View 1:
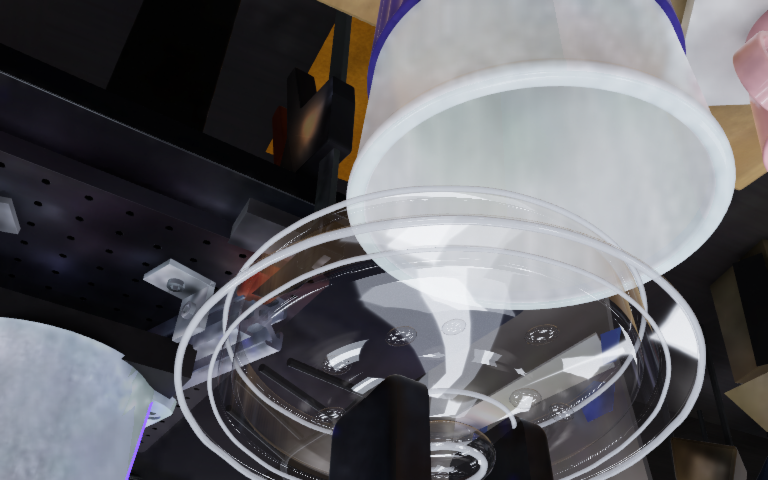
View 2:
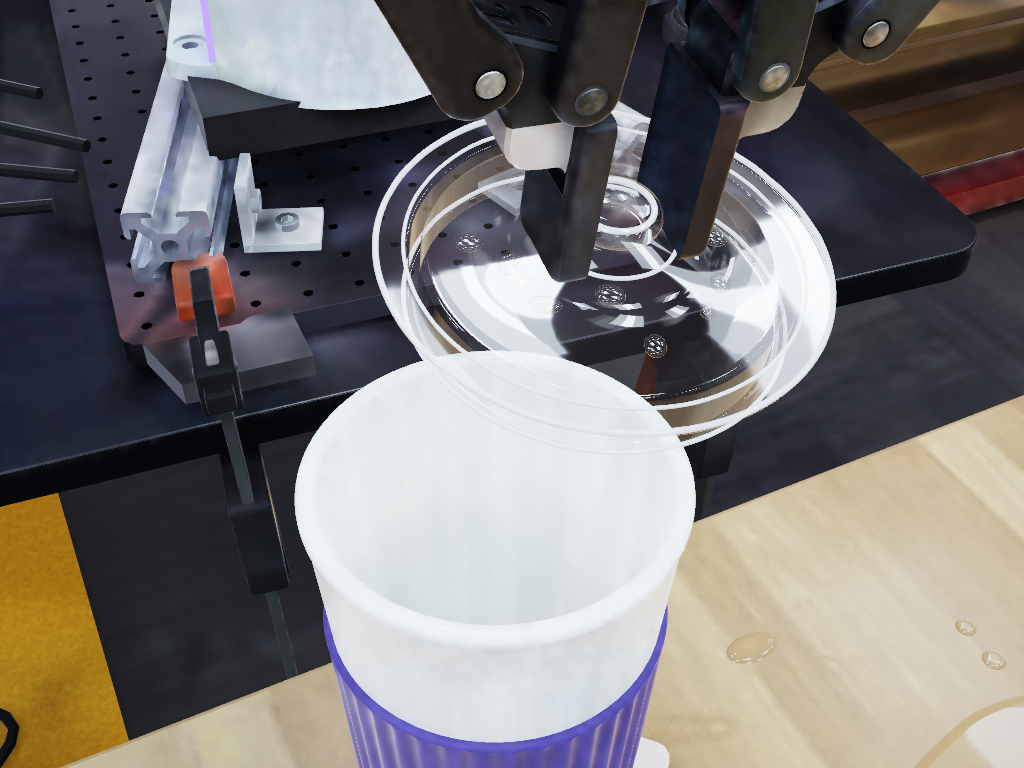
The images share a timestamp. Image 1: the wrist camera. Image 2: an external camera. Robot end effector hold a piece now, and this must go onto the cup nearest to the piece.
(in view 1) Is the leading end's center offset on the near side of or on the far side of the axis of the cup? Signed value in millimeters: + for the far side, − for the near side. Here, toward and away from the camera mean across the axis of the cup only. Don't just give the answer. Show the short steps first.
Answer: View 1: leading end at (432,340), cup at (532,217)
View 2: leading end at (595,301), cup at (495,476)
Let g be the gap along the axis, d the offset away from view 1's camera, and s the offset to the right in view 1
s ≈ -22.6 mm
In view 1 it looks 22.6 mm out along the axis: 0.79 g + 0.61 d + 0.05 s = 22.6
In view 2 it looks 21.2 mm across the axis (right is positive): -0.87 d - 0.5 s = 21.2
Solving: g = 38.8 mm, d = -11.4 mm
Answer: -11.4

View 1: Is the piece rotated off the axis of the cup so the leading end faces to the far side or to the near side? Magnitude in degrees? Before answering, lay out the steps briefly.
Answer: If it were straight, the piece would be seen about 62° from end-on
It's seen about 53° from end-on
Its tail end leans 62 - 53 = 9° to the near side, so its leading end points to the far side
Answer: 9 degrees to the far side

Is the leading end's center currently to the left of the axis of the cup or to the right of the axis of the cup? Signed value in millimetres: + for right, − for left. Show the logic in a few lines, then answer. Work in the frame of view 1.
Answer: Leading end at (432,340), cup at (532,217)
Gap along the axis ≈ 38.8 mm
Pushed straight on, it lands at (434,190)
Its miss has a component of 97.0 px left
Scale that way ≈ 4.3 px/mm
Offset = 97.0 / 4.3 = 22.6 mm
Answer: -22.6
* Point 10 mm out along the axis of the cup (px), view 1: (535,251)
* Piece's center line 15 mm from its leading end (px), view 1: (436,407)
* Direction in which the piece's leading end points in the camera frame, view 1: [0.00, -0.71, 0.71]
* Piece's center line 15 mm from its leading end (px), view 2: (606,249)
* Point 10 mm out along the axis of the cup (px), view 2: (495,444)
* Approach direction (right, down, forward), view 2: [-0.01, 0.75, 0.67]
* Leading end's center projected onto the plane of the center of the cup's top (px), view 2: (586,433)
